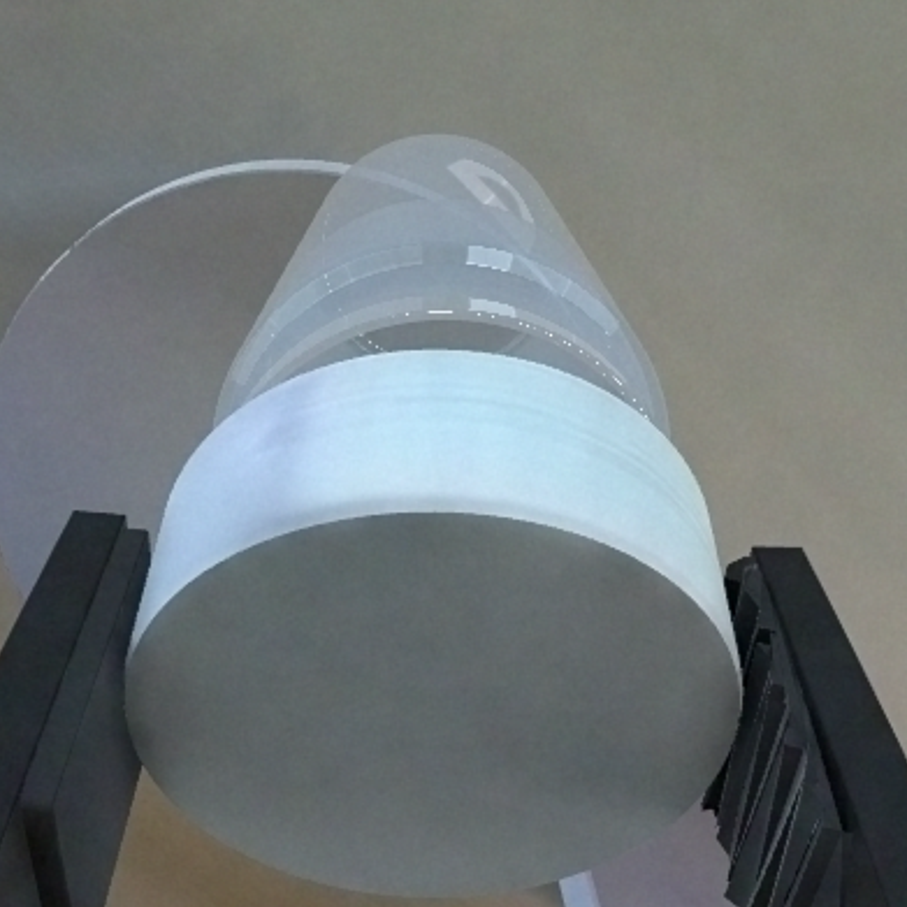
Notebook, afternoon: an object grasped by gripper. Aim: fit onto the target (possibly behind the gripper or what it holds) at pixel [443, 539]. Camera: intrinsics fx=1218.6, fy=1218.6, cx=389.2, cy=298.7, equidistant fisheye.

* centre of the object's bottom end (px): (436, 577)
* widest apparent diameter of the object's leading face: 550 px
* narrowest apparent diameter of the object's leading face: 398 px
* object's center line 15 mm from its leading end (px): (435, 666)
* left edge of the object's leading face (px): (165, 578)
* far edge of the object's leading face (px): (444, 747)
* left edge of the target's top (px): (203, 545)
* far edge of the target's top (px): (449, 734)
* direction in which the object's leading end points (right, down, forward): [0.04, -0.52, 0.86]
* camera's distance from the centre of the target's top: 16.4 cm
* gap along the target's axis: 11.5 mm
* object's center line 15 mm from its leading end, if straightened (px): (437, 640)
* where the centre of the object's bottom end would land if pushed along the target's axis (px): (435, 536)
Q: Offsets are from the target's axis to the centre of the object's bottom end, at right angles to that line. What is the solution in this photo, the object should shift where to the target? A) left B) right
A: B
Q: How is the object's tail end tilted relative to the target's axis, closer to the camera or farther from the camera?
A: farther
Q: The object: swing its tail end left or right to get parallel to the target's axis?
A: right
